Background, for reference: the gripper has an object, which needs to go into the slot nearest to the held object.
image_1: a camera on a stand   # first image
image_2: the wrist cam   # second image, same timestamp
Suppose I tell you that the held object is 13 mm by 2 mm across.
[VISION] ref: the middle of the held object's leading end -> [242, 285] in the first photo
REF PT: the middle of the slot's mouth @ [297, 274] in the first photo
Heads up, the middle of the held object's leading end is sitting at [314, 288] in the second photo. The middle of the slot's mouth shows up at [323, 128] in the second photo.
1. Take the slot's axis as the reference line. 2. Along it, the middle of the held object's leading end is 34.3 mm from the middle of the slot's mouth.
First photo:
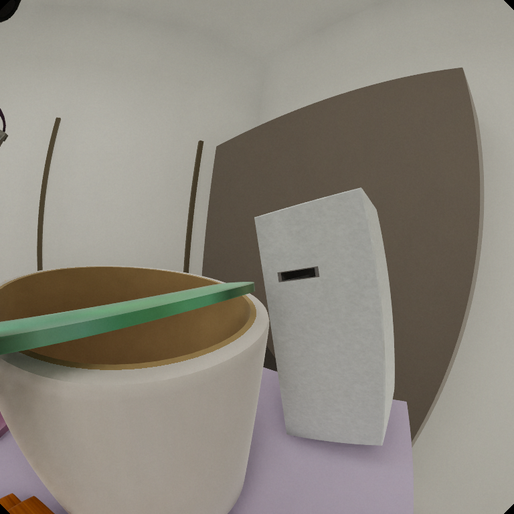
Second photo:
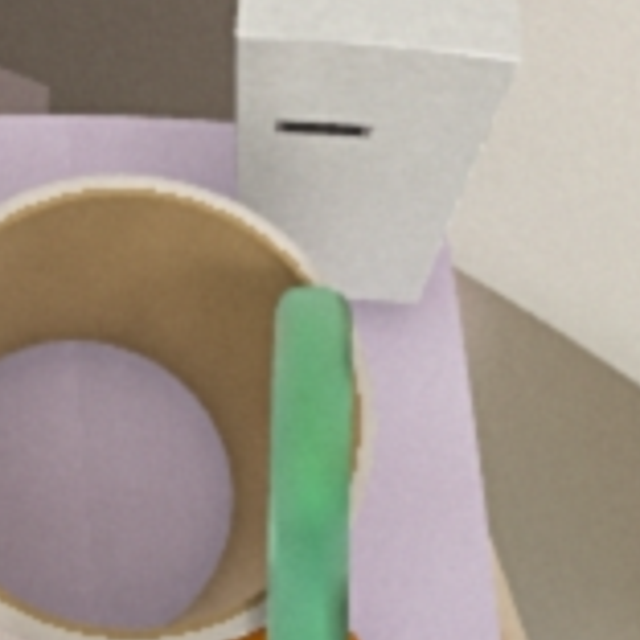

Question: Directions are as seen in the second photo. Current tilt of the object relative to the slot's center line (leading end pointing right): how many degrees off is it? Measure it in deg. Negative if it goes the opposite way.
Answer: 0
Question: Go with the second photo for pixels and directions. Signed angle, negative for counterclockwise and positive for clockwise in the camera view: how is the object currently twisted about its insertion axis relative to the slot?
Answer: 4°
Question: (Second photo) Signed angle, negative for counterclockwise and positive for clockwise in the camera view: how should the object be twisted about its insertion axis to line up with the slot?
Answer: -4°
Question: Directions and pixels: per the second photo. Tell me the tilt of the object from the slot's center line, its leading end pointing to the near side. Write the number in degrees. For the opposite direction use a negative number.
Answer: 2
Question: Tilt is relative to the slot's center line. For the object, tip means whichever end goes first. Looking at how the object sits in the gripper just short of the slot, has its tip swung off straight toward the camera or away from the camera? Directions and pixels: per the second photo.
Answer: Its tip has swung 2° toward the camera.
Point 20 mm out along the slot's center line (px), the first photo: [271, 280]
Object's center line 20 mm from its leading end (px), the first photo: [184, 299]
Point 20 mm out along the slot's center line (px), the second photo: [319, 218]
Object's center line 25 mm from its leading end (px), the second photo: [310, 425]
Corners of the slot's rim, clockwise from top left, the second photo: [284, 122], [363, 126], [361, 136], [283, 131]
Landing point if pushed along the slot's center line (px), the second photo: [320, 128]
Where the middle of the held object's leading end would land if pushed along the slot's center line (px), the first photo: [296, 274]
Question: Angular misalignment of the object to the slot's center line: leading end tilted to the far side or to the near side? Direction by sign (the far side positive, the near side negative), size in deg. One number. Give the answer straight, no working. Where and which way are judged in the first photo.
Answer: 0
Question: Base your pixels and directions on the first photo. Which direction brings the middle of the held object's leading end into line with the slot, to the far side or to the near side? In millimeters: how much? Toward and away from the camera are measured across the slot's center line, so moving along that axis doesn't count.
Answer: 0.4 mm to the near side
